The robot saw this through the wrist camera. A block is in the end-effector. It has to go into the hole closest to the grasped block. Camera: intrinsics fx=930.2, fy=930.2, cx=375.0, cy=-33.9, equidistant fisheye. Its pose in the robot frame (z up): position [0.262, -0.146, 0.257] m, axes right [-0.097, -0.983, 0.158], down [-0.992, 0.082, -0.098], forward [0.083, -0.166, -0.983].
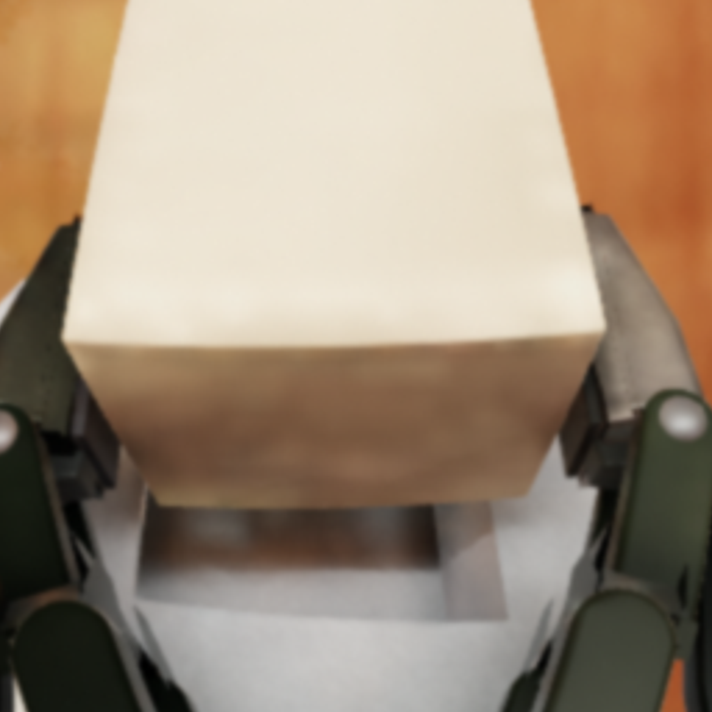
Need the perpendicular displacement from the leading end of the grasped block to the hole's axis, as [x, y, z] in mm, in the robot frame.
[-6.9, 1.3, 10.8]

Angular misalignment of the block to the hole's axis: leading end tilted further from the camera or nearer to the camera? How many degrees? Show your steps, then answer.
Leading end at [337, 336]
50 mm back along its center line: [331, 159]
If it were straight, that would be at [407, 109]
The difference has a component of 57.0 px nearer to the camera
At about 4.3 px/mm, that's 57.0 / 4.3 = 13.3 mm
Its tail end leans asin(13.3 / 50) = 15° that way, so its leading end points further from the camera
So: further, 15°

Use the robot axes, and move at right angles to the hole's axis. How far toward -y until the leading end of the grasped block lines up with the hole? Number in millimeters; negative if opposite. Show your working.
Move to the right ≈ 3.8 mm, along [-0.38, -0.90, 0.21]
Move further from the camera ≈ -12.3 mm, along [0.45, -0.38, -0.81]
y: 3.8 × -0.9 + -12.3 × -0.38 = 1.3 mm
So: -1.3

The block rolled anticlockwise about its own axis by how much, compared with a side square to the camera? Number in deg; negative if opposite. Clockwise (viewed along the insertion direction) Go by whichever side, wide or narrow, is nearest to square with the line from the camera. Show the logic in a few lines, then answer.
Across its leading end, its midline runs from [171, 336] to [504, 328]
Square to the camera, that would run from [171, 338] to [504, 327]
So it's rolled about 1° clockwise
So: -1

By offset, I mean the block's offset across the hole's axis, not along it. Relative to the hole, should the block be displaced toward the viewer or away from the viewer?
Toward the viewer

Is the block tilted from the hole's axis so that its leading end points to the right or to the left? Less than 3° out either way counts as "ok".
right

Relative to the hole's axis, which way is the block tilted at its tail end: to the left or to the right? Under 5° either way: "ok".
left

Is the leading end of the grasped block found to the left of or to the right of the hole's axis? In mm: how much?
left, 3.8 mm

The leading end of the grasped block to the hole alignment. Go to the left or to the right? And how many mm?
right, 3.8 mm

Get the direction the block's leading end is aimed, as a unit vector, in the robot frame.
[-0.71, -0.03, -0.70]

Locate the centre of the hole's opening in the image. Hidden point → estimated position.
[321, 454]

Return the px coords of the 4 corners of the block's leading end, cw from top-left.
[185, 193], [483, 186], [528, 497], [157, 507]

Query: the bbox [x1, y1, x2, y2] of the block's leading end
[157, 186, 528, 507]

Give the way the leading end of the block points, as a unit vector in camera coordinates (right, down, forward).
[-0.01, 0.77, 0.64]

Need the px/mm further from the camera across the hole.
4.5

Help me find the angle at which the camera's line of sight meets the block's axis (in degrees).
28°

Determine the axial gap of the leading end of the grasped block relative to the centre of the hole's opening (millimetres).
18.5 mm

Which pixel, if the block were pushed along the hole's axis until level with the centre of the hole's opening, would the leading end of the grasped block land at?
[318, 397]

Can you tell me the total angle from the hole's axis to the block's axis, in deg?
18°
